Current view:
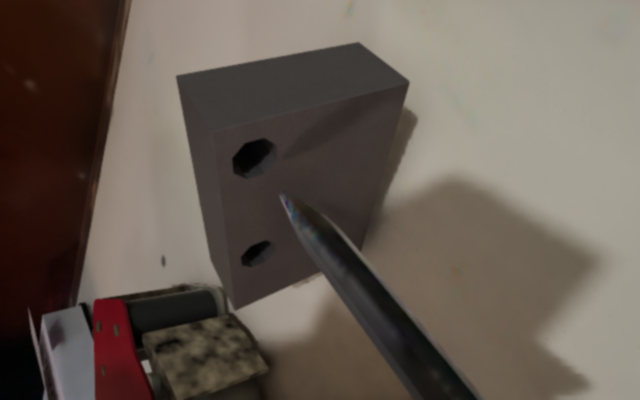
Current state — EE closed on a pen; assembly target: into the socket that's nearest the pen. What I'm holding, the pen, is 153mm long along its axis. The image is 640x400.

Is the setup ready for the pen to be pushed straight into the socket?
No. Swing the pen's rear end 4.0° to the left and 7.4° further from the camera, pivoting on its leading end. Move the pen 4 mm nearer to the camera. Then push it straight in.
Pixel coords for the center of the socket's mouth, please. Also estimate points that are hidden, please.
[255, 159]
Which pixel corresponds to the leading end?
[282, 192]
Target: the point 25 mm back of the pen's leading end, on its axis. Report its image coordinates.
[345, 265]
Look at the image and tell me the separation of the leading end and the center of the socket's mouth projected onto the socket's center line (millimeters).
10
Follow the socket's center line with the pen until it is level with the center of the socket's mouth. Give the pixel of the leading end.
[263, 166]
